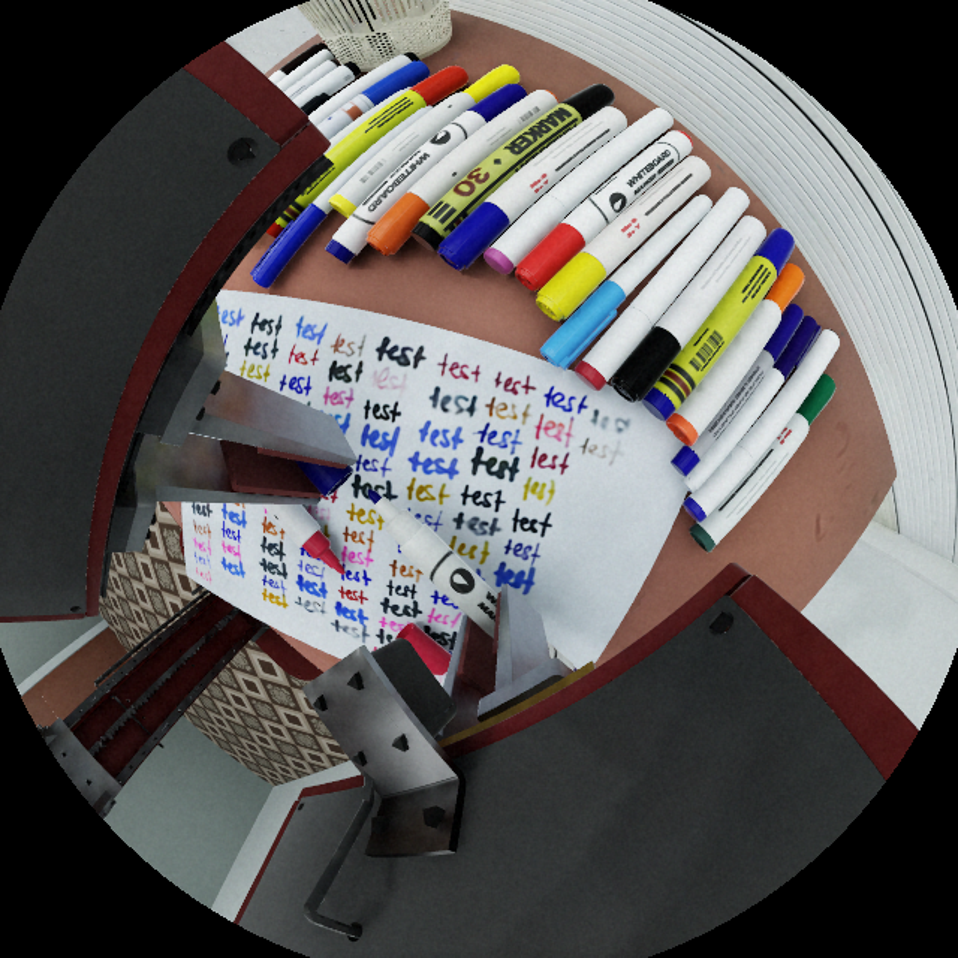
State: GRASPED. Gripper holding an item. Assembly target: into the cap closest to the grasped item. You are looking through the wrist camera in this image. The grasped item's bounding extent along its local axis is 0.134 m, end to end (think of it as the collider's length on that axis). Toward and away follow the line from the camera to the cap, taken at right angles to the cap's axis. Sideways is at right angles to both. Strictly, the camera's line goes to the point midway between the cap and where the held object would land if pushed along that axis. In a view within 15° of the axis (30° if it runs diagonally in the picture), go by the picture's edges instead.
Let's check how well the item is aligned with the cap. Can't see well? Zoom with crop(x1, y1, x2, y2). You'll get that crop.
crop(290, 410, 440, 560)
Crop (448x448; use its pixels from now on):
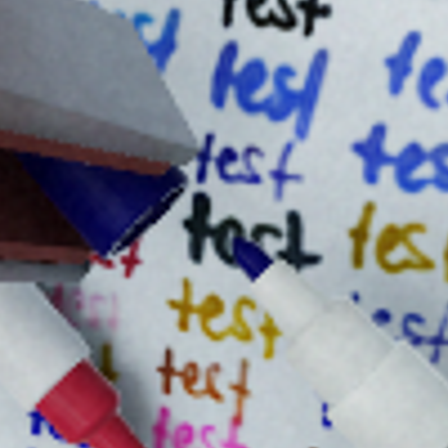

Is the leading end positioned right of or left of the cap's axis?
Right

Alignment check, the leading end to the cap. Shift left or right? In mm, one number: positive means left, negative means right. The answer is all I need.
7

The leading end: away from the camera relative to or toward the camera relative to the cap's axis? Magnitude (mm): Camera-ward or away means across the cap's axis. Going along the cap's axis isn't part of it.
Hard to tell from this view: probably between 2 mm away and 24 mm away. I'd look again from closer, or from another side.

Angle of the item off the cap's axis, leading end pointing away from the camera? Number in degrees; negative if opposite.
4

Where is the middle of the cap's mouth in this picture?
(148, 221)

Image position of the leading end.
(232, 237)

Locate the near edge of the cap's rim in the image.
(143, 217)

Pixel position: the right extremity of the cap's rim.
(184, 187)

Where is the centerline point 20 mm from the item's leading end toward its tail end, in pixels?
(329, 341)

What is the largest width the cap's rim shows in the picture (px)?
99 px

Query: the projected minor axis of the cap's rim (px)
12 px

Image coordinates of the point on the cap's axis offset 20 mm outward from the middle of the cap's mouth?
(248, 330)

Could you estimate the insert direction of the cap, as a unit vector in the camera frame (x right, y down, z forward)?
[-0.67, -0.73, -0.14]

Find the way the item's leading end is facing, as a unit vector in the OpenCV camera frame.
[-0.68, -0.73, -0.08]

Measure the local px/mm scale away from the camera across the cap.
0.9

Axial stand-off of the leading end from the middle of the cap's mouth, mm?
9 mm

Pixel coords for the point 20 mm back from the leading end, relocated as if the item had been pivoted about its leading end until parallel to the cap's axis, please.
(329, 340)

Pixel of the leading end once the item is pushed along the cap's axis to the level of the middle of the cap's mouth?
(189, 189)
